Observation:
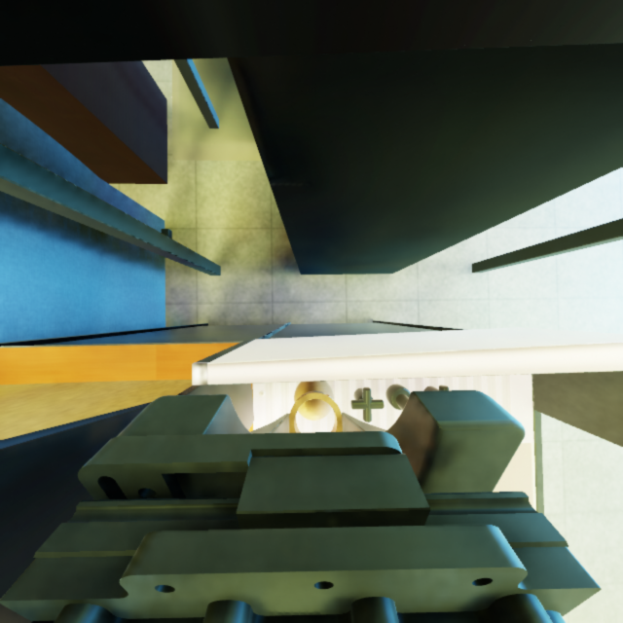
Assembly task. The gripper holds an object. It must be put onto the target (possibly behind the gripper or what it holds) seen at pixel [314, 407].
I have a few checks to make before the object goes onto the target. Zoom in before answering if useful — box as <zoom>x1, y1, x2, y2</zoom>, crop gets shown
<zoom>260, 360, 360, 460</zoom>
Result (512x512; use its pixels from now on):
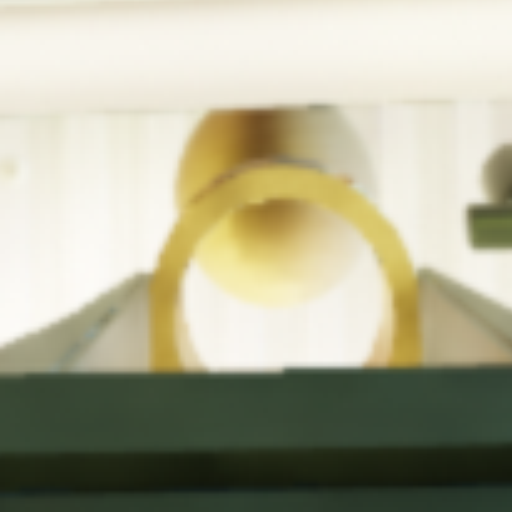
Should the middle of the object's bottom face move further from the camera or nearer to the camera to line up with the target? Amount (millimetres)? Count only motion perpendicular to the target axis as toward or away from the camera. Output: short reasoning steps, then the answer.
Leading end at (283, 293), target at (280, 242)
Gap along the axis ≈ 15.7 mm
Pushed straight on, it lands at (278, 243)
Its miss has a component of 1.6 px further from the camera
Scale that way ≈ 5.62 px/mm
Offset = 1.6 / 5.62 = 0.3 mm
Answer: 0.3 mm nearer
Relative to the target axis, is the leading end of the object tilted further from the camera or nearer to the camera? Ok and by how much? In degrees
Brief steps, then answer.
If it were straight, the object would be seen about 29° from end-on
It's seen about 12° from end-on
Its back end leans 29 - 12 = 17° nearer to the camera, so its leading end points further from the camera
Answer: 17 degrees further
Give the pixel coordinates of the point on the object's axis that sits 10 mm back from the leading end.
(284, 308)
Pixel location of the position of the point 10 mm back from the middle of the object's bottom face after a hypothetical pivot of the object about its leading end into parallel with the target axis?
(286, 331)
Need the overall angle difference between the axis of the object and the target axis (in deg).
18
